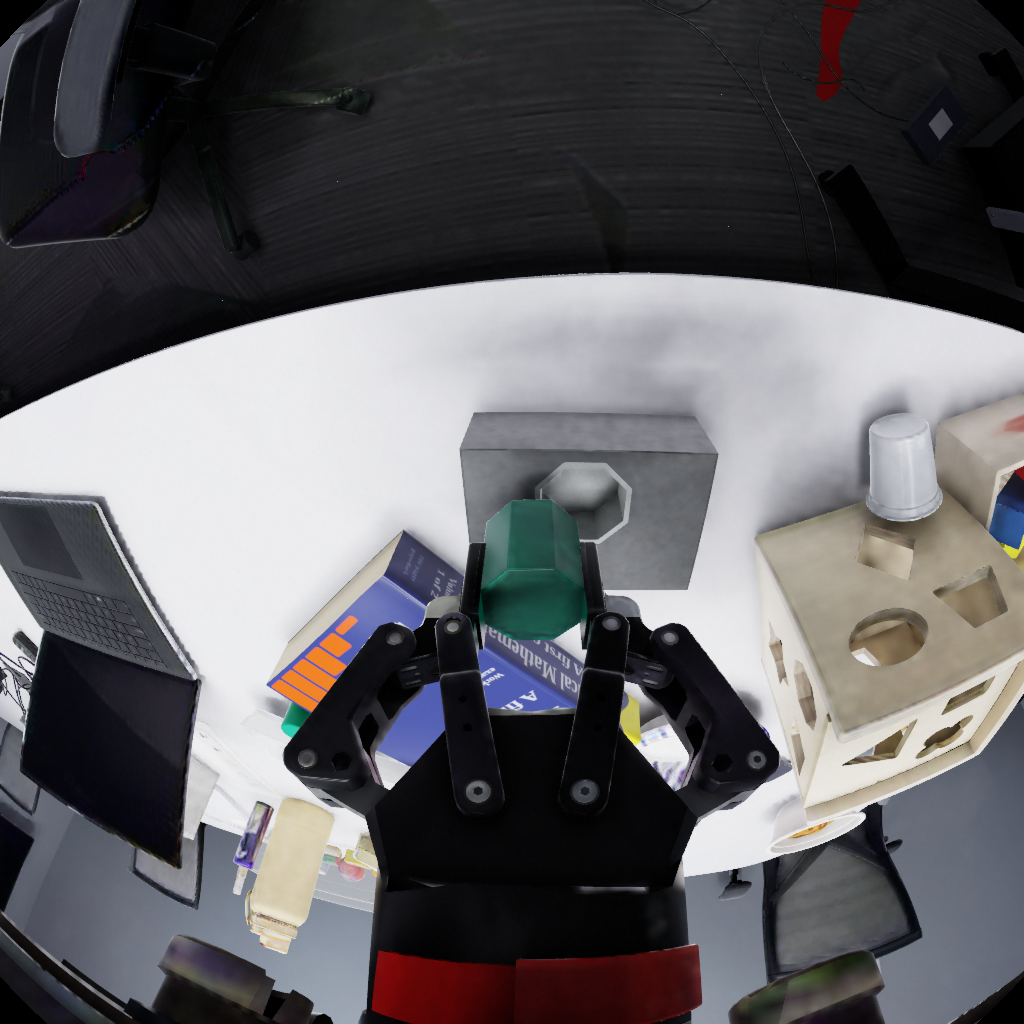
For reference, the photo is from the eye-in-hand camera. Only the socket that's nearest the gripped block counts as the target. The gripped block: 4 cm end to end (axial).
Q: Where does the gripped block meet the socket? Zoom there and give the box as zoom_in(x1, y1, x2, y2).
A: zoom_in(390, 370, 730, 710)
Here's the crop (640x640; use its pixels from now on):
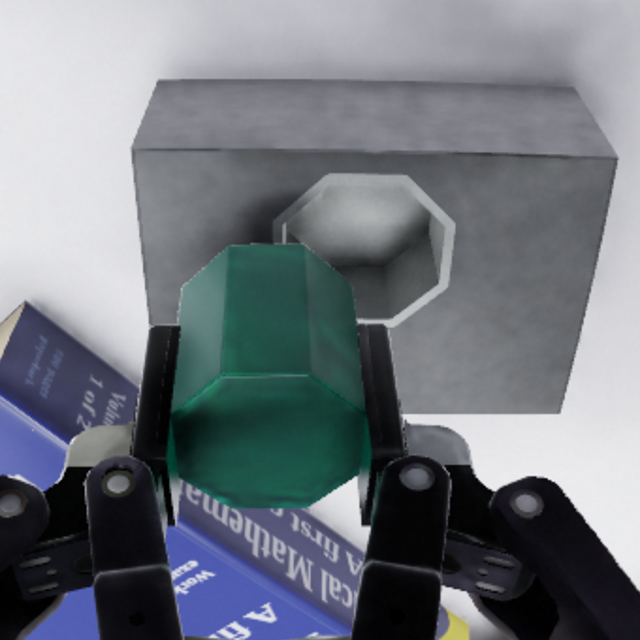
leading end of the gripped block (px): [267, 312]
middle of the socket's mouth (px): [363, 254]
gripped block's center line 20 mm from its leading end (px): [268, 374]
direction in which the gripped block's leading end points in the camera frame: [0.02, -0.59, 0.80]
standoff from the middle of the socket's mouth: 23.0 mm
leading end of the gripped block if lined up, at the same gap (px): [367, 312]
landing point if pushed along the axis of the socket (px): [271, 255]

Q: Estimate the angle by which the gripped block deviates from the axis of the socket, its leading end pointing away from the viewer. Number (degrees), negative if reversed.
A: -2.4

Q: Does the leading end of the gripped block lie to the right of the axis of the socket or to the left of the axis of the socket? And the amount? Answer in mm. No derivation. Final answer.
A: 22.1 mm left

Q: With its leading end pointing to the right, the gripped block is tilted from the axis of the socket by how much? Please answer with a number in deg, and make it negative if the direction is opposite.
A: -3.4

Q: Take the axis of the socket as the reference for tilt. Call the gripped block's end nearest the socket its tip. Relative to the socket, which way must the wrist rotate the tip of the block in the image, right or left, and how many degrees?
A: Right, 3.4 degrees
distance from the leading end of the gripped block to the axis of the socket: 22.1 mm
